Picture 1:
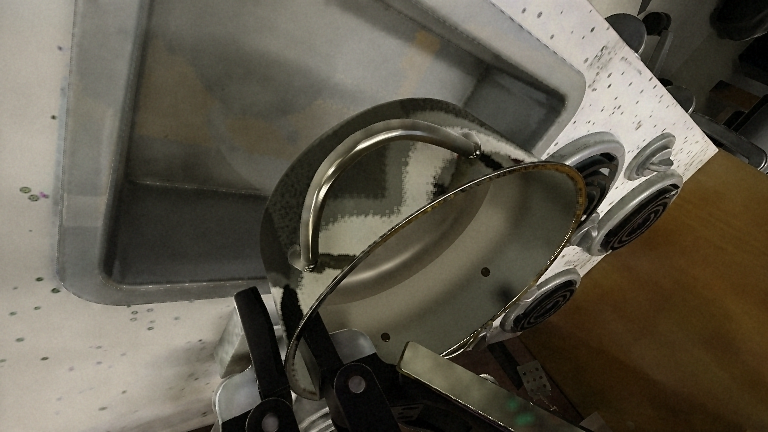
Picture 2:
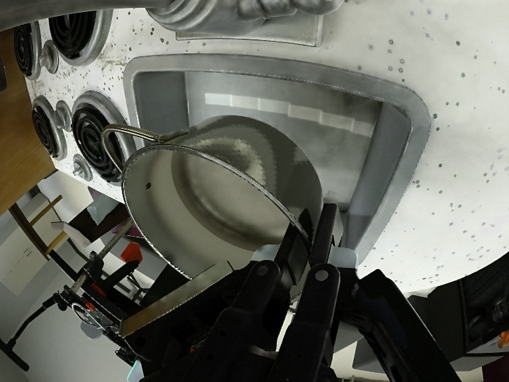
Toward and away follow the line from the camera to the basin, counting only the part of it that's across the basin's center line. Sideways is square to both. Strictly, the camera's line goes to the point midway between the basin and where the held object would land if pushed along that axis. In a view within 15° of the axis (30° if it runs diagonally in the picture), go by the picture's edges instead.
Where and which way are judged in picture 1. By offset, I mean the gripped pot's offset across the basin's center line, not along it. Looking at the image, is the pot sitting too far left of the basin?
Yes
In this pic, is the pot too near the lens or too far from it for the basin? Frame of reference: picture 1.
Too near
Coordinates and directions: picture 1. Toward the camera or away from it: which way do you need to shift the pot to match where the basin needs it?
Away
